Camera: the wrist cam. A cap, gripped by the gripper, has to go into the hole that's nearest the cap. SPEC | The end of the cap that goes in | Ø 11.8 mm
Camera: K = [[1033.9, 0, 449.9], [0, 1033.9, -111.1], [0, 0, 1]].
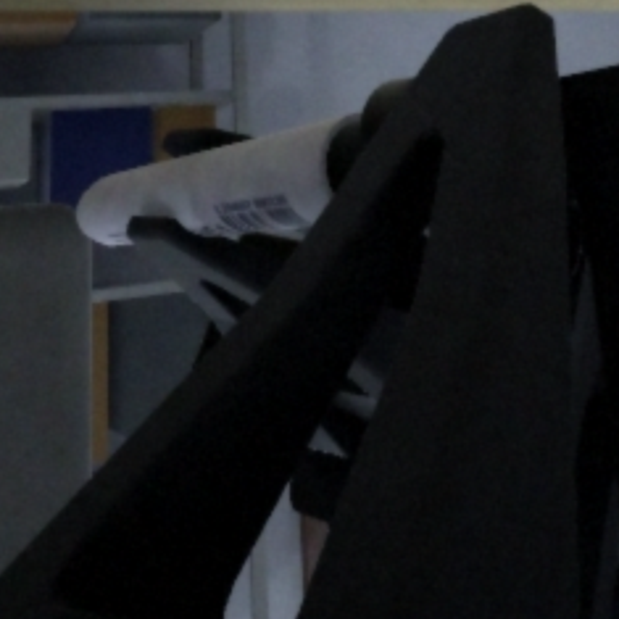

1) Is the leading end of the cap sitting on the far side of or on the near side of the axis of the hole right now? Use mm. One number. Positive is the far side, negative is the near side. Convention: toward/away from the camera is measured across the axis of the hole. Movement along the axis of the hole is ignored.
0.3
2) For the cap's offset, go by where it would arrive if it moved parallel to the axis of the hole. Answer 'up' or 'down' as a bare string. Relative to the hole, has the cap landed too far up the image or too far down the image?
up
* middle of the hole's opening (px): (366, 165)
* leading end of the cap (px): (398, 125)
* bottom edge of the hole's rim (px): (374, 212)
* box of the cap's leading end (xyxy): [357, 79, 437, 173]
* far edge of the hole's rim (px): (404, 157)
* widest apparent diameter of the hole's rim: 94 px
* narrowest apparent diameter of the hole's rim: 76 px
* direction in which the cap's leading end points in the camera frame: [-0.55, 0.20, 0.81]
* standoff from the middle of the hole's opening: 8.7 mm
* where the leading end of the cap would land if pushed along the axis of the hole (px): (363, 133)
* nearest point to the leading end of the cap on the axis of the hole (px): (402, 159)
